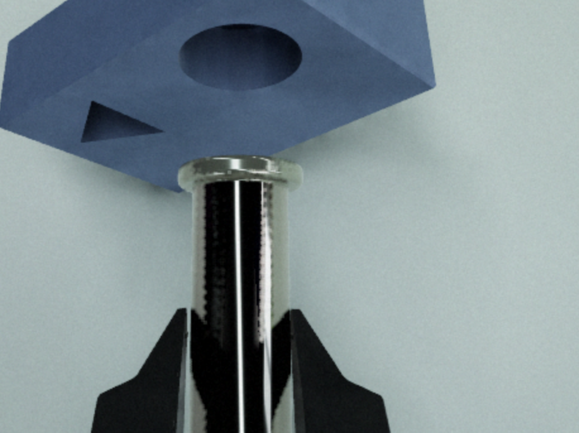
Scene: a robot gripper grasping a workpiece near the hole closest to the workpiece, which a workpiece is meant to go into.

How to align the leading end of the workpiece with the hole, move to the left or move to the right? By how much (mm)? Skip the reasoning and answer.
Right, 0.4 mm

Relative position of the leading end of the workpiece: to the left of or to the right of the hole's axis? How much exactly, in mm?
Left, 0.4 mm

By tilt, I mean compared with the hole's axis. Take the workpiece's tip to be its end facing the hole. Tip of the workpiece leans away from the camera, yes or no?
No

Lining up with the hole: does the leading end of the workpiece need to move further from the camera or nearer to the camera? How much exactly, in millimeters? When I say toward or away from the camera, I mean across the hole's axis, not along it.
Nearer, 1.8 mm

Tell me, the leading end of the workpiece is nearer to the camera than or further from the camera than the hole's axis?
Further

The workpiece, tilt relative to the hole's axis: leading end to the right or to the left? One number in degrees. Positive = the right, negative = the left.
1
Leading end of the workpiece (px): [240, 167]
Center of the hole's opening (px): [240, 59]
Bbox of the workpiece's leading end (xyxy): [178, 153, 302, 179]
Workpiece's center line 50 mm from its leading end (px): [240, 424]
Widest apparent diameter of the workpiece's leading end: 124 px
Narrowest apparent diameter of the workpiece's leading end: 26 px
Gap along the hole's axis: 25.1 mm
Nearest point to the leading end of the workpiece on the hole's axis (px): [242, 163]
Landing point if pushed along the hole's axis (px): [238, 63]
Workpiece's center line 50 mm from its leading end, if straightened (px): [245, 423]
